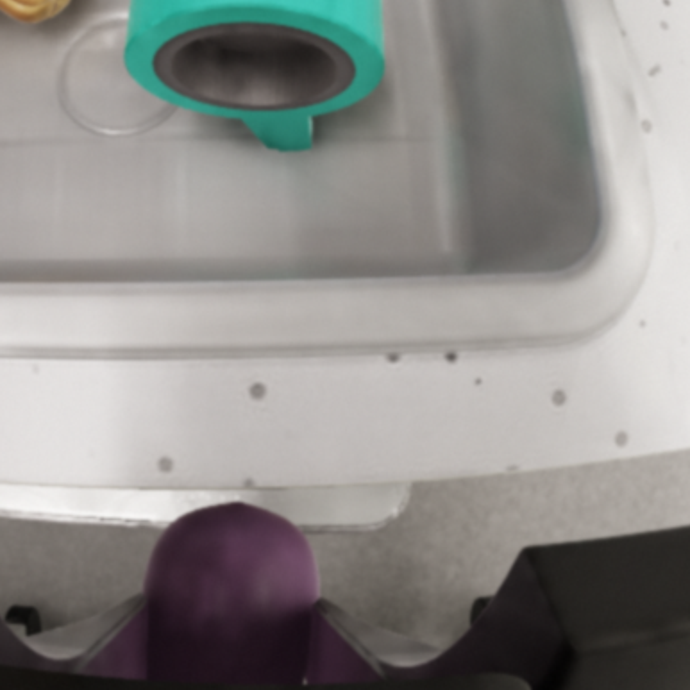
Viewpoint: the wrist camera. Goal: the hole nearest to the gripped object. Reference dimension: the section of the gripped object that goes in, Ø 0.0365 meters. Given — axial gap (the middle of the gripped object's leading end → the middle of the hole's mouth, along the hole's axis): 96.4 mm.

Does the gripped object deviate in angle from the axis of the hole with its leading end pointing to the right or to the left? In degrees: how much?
1° right
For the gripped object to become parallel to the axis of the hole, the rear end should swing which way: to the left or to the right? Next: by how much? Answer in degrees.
1° right
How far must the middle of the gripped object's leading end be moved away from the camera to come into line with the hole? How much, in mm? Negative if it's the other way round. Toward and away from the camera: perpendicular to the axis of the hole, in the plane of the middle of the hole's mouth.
-2.0
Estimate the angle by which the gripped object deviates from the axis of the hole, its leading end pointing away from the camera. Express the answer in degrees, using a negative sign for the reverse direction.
2
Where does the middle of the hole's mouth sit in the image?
[253, 71]
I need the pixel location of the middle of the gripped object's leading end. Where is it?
[238, 501]
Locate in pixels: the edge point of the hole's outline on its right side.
[337, 76]
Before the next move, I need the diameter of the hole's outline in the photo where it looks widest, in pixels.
168
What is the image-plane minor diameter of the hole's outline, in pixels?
73
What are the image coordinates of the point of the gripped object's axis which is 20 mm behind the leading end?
[231, 591]
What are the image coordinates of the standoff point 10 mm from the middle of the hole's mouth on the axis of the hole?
[252, 111]
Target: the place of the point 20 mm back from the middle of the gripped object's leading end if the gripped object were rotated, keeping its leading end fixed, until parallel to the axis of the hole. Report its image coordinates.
[232, 590]
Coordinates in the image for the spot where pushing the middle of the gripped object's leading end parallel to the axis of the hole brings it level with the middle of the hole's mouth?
[261, 75]
